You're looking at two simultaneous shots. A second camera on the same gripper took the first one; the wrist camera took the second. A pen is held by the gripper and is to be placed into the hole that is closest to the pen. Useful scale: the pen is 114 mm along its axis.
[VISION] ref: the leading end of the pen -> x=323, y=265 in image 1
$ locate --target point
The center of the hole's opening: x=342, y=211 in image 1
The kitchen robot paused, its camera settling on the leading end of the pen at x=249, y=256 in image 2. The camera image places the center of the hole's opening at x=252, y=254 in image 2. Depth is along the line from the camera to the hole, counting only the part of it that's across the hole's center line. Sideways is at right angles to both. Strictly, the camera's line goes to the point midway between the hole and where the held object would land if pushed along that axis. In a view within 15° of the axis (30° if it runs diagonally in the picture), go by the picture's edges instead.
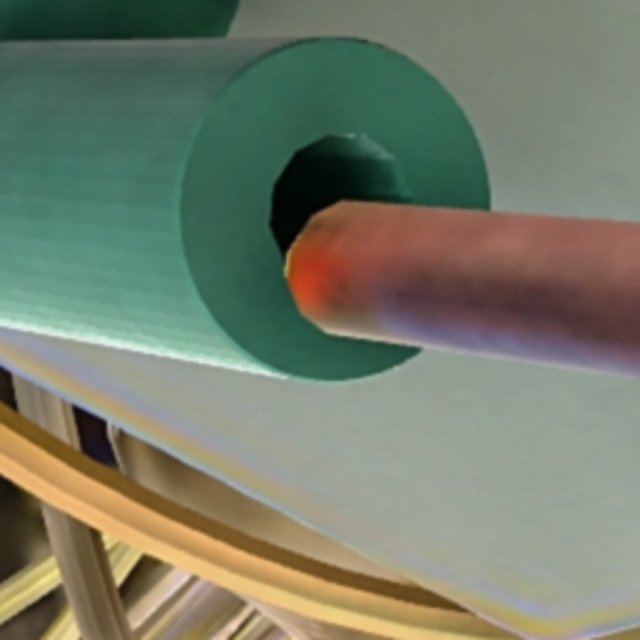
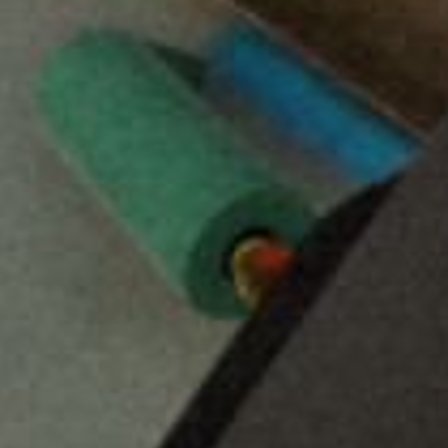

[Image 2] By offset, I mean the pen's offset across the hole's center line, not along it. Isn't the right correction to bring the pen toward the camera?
No
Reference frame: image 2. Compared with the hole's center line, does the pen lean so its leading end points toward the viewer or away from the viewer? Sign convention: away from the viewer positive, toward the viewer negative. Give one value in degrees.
-1
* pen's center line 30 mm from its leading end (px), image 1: x=598, y=296
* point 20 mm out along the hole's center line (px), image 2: x=330, y=335
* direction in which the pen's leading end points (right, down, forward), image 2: [-0.61, -0.51, 0.60]
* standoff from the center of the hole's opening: 4.1 mm
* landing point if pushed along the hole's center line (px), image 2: x=234, y=240
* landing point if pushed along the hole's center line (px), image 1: x=292, y=261
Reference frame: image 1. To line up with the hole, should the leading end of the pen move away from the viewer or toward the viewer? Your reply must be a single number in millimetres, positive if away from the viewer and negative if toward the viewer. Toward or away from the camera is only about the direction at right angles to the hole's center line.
3.1
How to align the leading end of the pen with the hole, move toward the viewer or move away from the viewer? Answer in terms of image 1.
away
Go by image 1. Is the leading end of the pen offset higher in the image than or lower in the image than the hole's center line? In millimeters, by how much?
lower, 3.6 mm
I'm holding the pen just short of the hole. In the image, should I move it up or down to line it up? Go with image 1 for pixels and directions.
up
